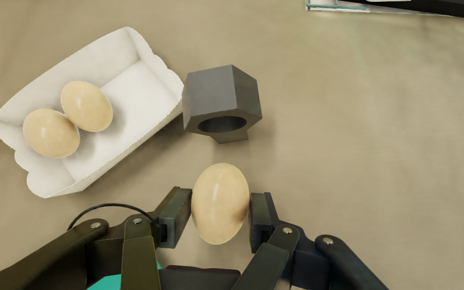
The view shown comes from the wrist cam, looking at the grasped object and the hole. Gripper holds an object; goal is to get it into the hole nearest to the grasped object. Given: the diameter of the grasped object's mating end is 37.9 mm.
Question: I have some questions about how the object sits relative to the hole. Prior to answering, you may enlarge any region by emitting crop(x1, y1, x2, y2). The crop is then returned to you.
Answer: crop(120, 60, 320, 260)
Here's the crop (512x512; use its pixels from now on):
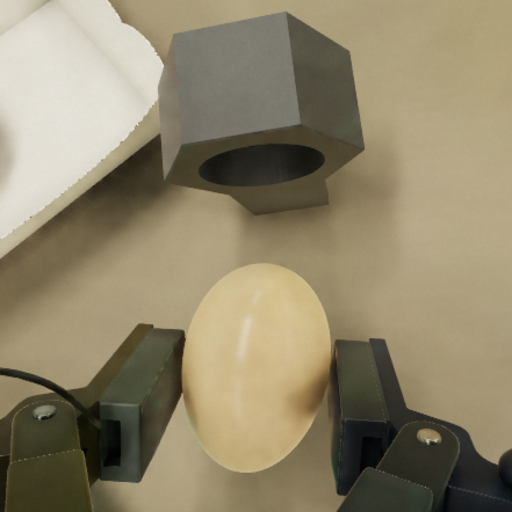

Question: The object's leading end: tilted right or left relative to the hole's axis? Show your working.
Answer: Leading end at (271, 264)
50 mm back along its center line: (245, 433)
If it were straight, that would be at (291, 448)
The difference has a component of 46.4 px left
At about 3.59 px/mm, that's 46.4 / 3.59 = 12.9 mm
Its tail end leans asin(12.9 / 50) = 15° that way, so its leading end points right
Answer: right

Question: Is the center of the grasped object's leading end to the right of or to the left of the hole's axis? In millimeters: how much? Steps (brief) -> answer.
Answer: Leading end at (271, 264), hole at (262, 167)
Gap along the axis ≈ 33.9 mm
Pushed straight in, it lands at (259, 153)
Its miss has a component of 1.2 px left
Scale that way ≈ 3.19 px/mm
Offset = 1.2 / 3.19 = 0.4 mm
Answer: left, 0.4 mm

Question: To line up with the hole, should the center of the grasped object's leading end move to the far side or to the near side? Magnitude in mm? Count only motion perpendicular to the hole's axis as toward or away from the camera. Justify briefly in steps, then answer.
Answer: Leading end at (271, 264), hole at (262, 167)
Gap along the axis ≈ 33.9 mm
Pushed straight in, it lands at (259, 153)
Its miss has a component of 13.8 px to the near side
Scale that way ≈ 1.05 px/mm
Offset = 13.8 / 1.05 = 13.1 mm
Answer: far side, 13.1 mm

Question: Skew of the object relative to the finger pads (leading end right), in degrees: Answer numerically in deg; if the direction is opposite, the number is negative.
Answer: 6

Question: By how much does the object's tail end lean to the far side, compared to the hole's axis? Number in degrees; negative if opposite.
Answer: 15

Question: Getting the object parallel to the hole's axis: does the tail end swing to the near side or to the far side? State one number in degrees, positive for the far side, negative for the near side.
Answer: -15

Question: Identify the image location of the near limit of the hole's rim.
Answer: (259, 144)

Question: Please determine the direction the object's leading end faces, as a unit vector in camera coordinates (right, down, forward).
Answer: [0.15, -0.99, -0.02]

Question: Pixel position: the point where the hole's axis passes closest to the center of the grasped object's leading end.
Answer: (273, 270)
